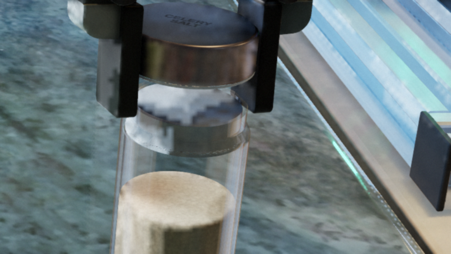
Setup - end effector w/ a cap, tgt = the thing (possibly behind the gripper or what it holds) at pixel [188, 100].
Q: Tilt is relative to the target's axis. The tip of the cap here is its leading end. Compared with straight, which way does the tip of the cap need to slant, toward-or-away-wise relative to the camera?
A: Away from the camera
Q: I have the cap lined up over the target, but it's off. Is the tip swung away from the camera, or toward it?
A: Toward the camera.
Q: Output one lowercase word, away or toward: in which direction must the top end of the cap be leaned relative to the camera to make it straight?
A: toward
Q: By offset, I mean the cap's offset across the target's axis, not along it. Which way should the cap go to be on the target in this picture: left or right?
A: right
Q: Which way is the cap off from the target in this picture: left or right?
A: left
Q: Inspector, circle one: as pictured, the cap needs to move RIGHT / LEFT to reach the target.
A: Right
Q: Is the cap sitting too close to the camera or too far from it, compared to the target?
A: Too far
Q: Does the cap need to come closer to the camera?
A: Yes.
